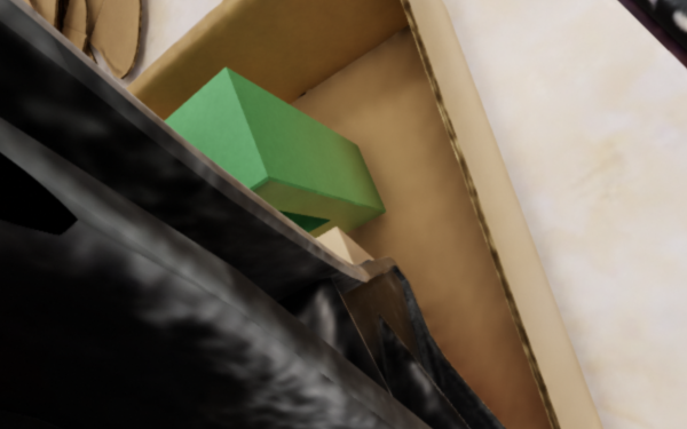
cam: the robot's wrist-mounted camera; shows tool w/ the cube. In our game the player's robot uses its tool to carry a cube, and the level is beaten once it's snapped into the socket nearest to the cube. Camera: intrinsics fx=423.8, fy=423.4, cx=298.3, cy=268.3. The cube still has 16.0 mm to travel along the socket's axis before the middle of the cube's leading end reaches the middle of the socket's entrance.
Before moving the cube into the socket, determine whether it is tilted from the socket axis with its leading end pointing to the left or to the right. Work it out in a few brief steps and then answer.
Leading end at (317, 267)
10 mm back along its center line: (327, 294)
If it were straight, that would be at (328, 297)
The difference has a component of 1.1 px to the left
At about 3.26 px/mm, that's 1.1 / 3.26 = 0.3 mm
Its back end leans asin(0.3 / 10) = 2° that way, so its leading end points to the right
Final answer: Right
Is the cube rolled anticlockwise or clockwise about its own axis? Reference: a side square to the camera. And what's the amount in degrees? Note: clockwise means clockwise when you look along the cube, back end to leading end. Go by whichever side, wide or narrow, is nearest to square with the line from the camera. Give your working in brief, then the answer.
Across its leading end, its midline runs from (279, 289) to (358, 244)
Square to the camera, that would run from (272, 284) to (362, 251)
So it's rolled about 20° anticlockwise
Final answer: 20° anticlockwise
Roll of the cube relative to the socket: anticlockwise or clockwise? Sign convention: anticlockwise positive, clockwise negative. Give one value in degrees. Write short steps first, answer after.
Across its leading end, its midline runs from (279, 289) to (358, 244)
Matched to the socket, that would run from (282, 290) to (355, 242)
So it's rolled about 7° clockwise
Final answer: -7
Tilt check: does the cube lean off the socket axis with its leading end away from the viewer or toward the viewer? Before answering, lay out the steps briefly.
If it were straight, the cube would be seen about 80° from end-on
It's seen about 62° from end-on
Its back end leans 80 - 62 = 18° toward the viewer, so its leading end points away from the viewer
Final answer: Away
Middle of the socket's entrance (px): (262, 239)
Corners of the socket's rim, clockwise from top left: (186, 262), (272, 209), (331, 219), (255, 261)
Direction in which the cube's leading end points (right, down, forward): [-0.28, -0.83, 0.49]
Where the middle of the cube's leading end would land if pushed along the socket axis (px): (299, 222)
